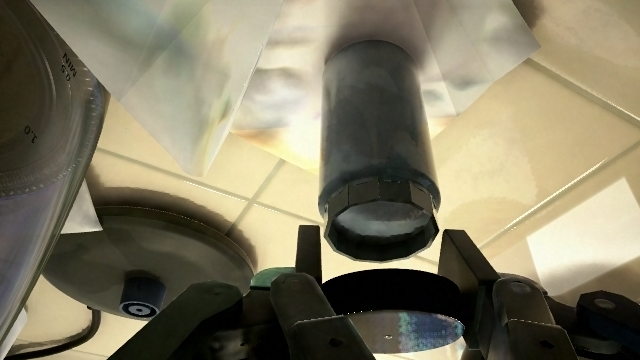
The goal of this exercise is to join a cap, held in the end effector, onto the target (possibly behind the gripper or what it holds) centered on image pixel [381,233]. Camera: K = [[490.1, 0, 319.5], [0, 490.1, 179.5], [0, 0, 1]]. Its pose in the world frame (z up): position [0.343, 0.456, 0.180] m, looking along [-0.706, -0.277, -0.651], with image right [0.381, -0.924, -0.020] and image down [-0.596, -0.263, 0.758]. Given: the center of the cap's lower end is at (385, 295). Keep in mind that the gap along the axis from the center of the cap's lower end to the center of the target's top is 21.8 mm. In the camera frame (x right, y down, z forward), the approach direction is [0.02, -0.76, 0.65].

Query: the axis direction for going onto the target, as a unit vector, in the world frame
[0.00, 0.00, -1.00]

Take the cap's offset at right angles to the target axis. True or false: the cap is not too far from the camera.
False

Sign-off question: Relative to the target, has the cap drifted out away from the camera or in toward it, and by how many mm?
Out away from the camera, 1.9 mm

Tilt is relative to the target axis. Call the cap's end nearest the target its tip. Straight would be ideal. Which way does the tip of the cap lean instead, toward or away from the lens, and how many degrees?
Toward the lens, 8°

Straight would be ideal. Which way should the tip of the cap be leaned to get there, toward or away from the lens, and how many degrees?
Away from the lens, 8°

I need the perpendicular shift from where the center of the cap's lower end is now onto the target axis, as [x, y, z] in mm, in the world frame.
[1.6, 1.0, 0.0]

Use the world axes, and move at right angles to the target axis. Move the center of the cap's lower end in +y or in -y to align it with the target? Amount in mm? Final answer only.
+y, 1.0 mm

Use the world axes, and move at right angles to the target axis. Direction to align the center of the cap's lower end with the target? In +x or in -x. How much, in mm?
+x, 1.6 mm

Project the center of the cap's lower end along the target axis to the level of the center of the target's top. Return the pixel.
(381, 236)
